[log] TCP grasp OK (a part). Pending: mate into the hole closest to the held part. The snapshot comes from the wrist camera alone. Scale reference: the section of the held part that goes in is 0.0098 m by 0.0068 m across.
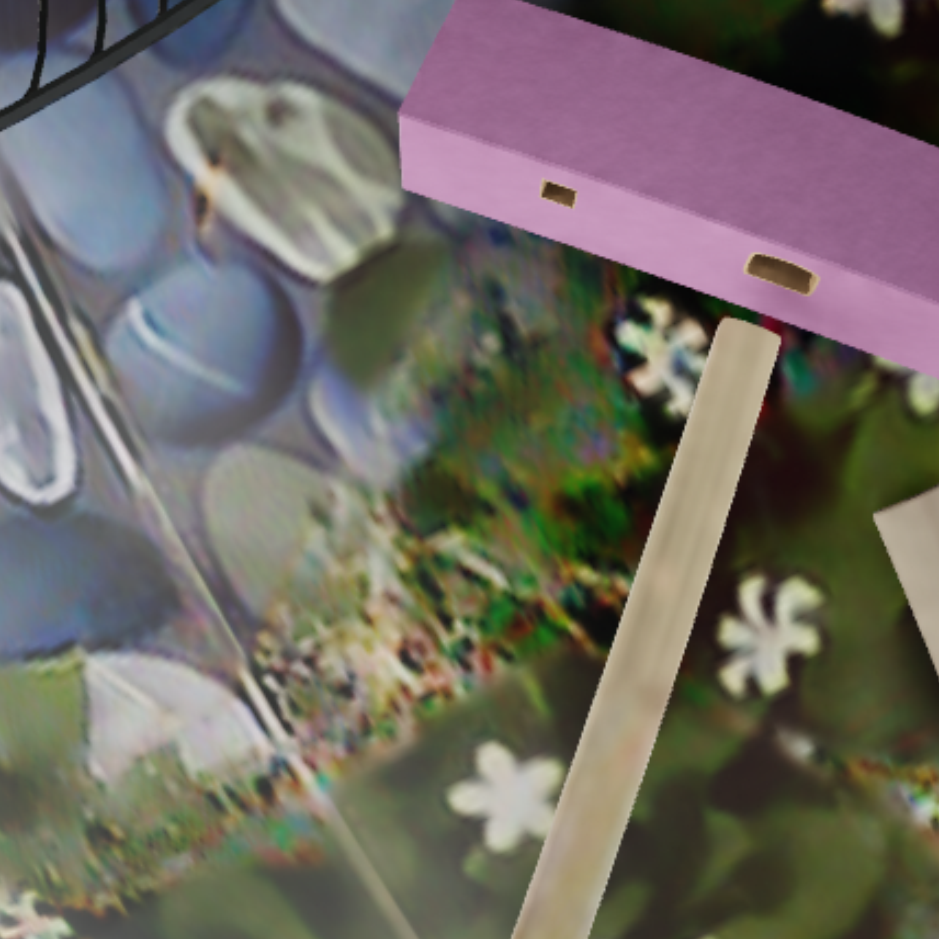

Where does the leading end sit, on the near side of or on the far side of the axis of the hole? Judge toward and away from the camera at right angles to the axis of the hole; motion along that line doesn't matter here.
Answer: far side

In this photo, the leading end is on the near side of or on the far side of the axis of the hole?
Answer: far side

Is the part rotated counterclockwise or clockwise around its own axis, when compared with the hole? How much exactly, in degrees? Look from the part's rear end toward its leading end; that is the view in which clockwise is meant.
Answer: clockwise, 1°

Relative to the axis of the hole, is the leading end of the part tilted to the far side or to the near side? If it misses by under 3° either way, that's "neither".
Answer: neither
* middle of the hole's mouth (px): (782, 273)
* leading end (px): (750, 329)
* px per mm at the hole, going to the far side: 3.2
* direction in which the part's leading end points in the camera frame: [0.33, -0.88, 0.35]
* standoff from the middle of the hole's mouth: 7.9 mm
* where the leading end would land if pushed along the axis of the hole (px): (763, 287)
